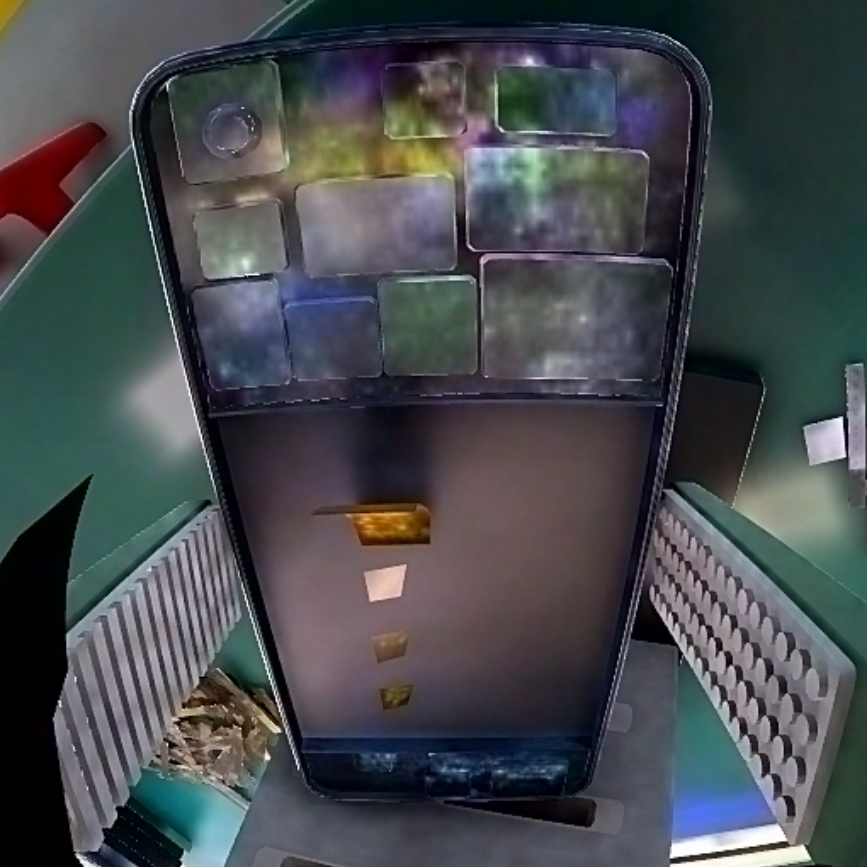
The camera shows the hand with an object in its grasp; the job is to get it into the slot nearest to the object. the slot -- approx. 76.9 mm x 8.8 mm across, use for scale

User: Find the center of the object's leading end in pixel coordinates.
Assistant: (447, 792)
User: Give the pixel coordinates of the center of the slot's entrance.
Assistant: (454, 790)
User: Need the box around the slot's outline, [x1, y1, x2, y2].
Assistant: [314, 752, 597, 828]
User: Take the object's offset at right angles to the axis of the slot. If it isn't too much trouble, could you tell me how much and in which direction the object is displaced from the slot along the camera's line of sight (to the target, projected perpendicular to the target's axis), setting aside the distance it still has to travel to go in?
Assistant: 1.5 mm toward the camera
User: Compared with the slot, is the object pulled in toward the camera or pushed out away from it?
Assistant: Pulled in
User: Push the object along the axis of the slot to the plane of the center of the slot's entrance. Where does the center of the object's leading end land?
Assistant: (448, 795)
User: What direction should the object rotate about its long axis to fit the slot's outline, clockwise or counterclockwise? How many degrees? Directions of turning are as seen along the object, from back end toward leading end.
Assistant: 12° clockwise
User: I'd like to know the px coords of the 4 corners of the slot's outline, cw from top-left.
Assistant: (324, 752), (597, 800), (593, 828), (314, 777)
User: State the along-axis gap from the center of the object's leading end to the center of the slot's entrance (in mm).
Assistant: 1.7
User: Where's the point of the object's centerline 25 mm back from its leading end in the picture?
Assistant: (446, 738)
